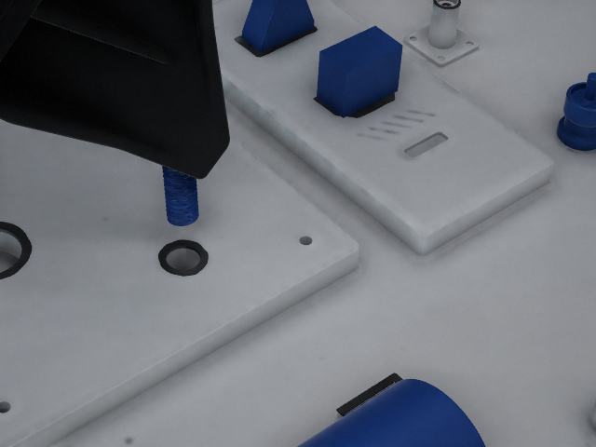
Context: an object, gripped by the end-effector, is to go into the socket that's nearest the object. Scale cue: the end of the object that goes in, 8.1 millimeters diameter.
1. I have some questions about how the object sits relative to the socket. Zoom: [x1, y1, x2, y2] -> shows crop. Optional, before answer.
[120, 130, 290, 300]
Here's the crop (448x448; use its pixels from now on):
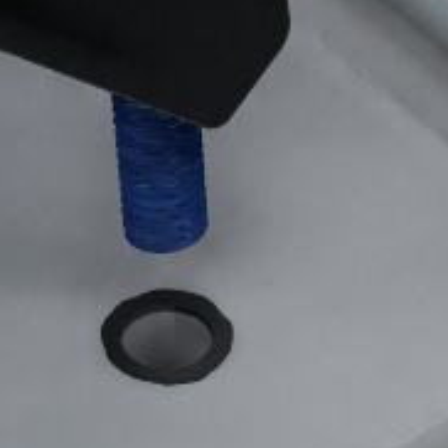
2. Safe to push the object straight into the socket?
No. Swing the object's tail end 2.5 degrees right and 7.1 degrees closer to the camera, pivoting on its bottom. Move the object 0.0045 m closer to the camera. Then guide it straight in.
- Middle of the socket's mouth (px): [166, 336]
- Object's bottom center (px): [165, 228]
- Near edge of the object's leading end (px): [165, 254]
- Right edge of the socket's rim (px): [213, 335]
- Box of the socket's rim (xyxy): [120, 304, 212, 369]
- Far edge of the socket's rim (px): [166, 304]
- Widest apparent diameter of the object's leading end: 86 px
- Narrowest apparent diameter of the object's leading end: 50 px
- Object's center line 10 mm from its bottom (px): [159, 142]
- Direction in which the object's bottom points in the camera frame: [0.01, 0.81, 0.59]
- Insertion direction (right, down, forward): [-0.04, 0.73, 0.69]
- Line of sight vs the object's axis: 54.1 degrees
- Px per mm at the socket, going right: 10.5
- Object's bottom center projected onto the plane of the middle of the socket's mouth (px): [166, 303]
